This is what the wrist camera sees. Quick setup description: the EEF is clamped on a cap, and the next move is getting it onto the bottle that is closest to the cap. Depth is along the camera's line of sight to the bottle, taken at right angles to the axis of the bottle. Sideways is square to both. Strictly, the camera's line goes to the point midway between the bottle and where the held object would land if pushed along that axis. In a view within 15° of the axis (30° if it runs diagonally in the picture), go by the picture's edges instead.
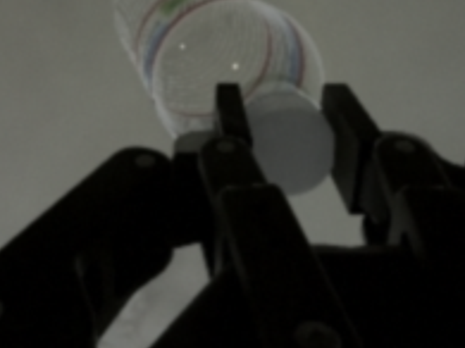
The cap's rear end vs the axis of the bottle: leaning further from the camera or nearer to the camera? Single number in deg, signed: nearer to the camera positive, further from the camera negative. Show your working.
Leading end at [278, 134]
10 mm back along its center line: [285, 147]
If it were straight, that would be at [292, 148]
The difference has a component of 5.4 px nearer to the camera
At about 2.92 px/mm, that's 5.4 / 2.92 = 1.8 mm
Its rear end leans asin(1.8 / 10) = 10° that way, so its leading end points further from the camera
=> 10

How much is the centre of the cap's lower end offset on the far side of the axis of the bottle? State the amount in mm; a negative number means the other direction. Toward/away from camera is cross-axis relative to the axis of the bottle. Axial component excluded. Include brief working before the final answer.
Leading end at [278, 134], bottle at [272, 117]
Gap along the axis ≈ 11.9 mm
Pushed straight on, it lands at [264, 119]
Its miss has a component of 3.7 px nearer to the camera
Scale that way ≈ 2.66 px/mm
Offset = 3.7 / 2.66 = 1.4 mm
=> -1.4

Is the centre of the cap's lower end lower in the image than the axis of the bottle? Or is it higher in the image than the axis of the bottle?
lower

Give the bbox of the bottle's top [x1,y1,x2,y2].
[228, 73, 314, 158]

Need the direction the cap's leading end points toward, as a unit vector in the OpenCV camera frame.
[0.01, -0.29, 0.96]

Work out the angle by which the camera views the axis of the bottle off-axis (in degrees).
32
